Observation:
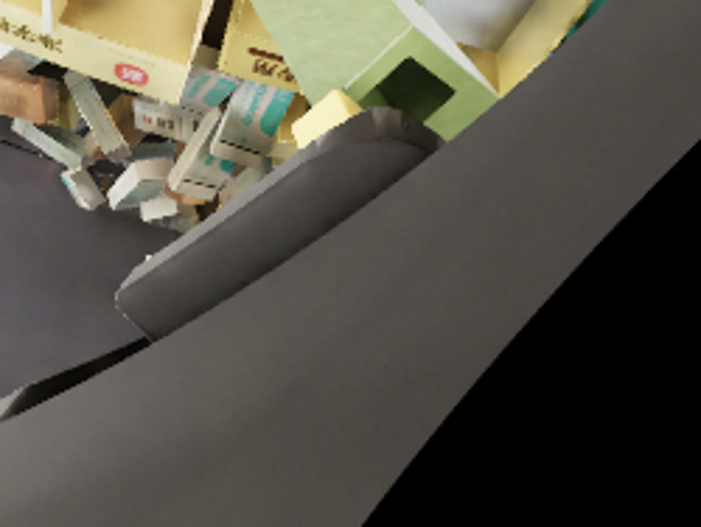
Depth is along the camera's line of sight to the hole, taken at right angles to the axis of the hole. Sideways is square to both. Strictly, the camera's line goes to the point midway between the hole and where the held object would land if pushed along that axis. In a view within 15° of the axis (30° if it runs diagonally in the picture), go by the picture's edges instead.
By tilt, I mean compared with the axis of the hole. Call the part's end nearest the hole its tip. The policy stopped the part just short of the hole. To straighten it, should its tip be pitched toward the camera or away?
Its tip should be pitched toward the camera.

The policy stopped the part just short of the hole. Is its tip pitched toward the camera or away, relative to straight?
Its tip is pitched away from the camera.

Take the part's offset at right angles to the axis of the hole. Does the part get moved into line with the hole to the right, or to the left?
right

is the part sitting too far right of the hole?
no

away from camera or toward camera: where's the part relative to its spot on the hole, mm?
toward camera, 8.5 mm

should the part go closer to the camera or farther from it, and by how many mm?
farther from the camera, 8.5 mm
